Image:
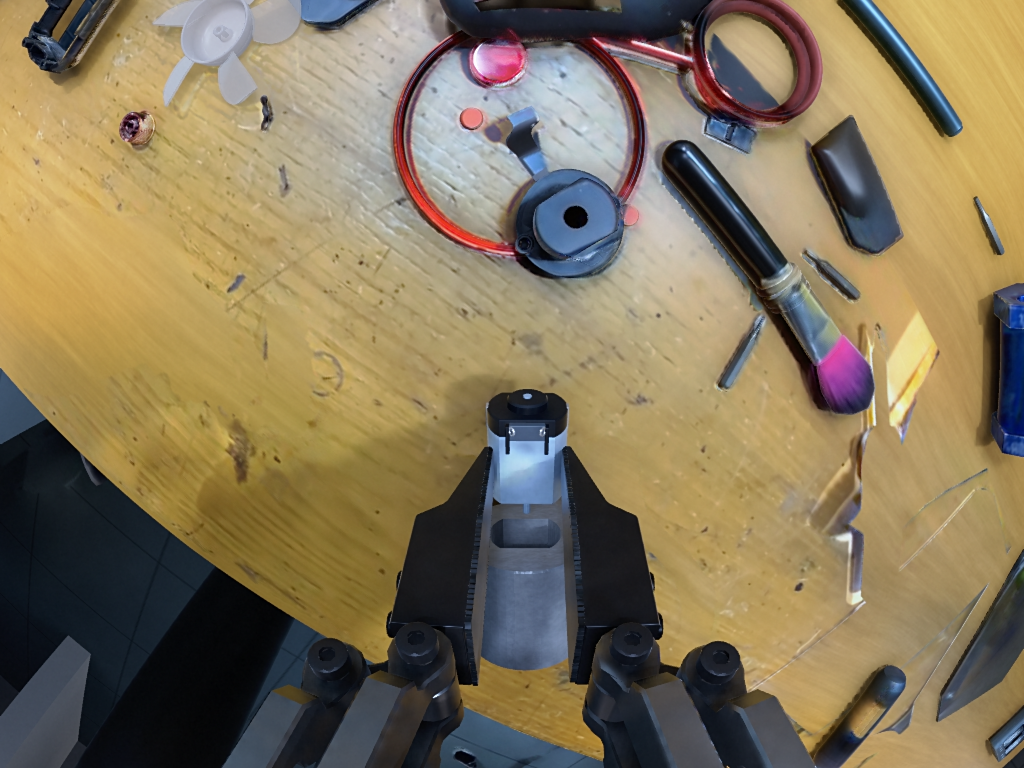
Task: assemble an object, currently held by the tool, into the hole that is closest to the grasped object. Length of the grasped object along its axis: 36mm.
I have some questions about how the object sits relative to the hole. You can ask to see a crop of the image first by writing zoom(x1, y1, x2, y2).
zoom(390, 370, 660, 640)
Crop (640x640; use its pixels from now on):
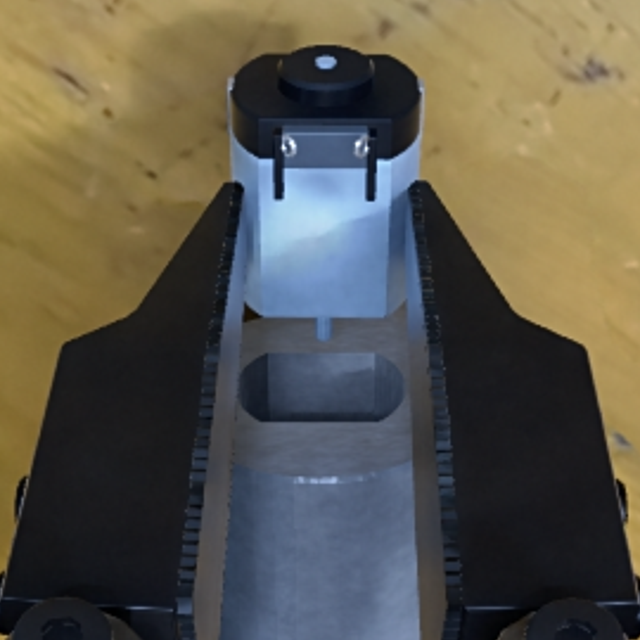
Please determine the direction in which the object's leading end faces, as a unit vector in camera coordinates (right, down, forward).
[0.01, 0.90, 0.43]
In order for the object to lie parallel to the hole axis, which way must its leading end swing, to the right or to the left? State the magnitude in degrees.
right, 1°
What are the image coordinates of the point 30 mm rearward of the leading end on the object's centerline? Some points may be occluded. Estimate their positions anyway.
(325, 113)
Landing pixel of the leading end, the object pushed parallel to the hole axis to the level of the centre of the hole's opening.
(323, 400)
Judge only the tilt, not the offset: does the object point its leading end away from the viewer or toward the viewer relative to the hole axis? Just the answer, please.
away
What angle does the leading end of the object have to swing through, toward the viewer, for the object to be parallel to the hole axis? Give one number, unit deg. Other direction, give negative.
8
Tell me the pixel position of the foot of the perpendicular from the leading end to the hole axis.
(320, 324)
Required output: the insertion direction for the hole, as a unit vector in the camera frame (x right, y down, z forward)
[0.02, 0.96, 0.29]
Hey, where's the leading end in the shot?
(323, 337)
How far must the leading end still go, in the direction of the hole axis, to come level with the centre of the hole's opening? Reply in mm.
8.9 mm
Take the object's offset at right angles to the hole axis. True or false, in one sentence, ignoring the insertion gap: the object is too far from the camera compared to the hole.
False, it is not too far from the camera.
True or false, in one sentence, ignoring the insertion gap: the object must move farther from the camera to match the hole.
True, it must move farther from the camera.
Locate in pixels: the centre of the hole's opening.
(320, 386)
